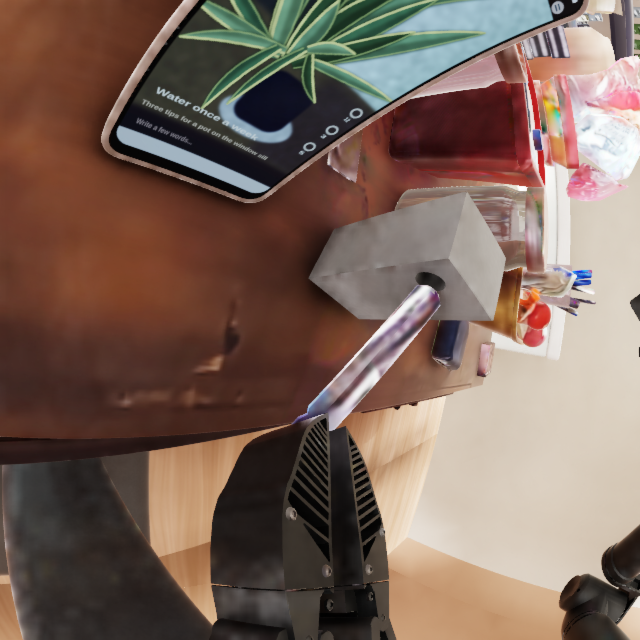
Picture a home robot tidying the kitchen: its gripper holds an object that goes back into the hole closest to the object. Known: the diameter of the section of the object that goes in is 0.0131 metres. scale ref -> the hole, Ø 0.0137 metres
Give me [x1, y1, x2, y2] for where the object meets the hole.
[310, 220, 470, 380]
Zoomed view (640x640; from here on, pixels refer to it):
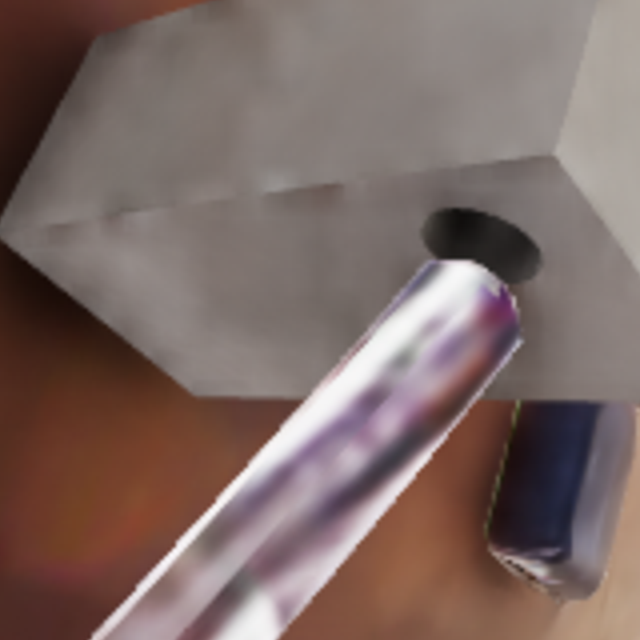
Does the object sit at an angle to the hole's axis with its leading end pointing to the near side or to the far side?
near side
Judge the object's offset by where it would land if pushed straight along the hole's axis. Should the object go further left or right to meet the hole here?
left
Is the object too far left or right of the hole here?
right
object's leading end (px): (485, 287)
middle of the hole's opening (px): (481, 247)
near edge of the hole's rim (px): (491, 214)
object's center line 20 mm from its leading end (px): (367, 428)
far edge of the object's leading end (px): (480, 307)
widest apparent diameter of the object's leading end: 103 px
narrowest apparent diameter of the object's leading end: 38 px
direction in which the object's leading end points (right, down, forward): [0.67, -0.73, 0.10]
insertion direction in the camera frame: [0.41, -0.86, 0.29]
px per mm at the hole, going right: 9.3
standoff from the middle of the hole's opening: 4 mm
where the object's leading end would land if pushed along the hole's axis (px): (496, 253)
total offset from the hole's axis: 2 mm
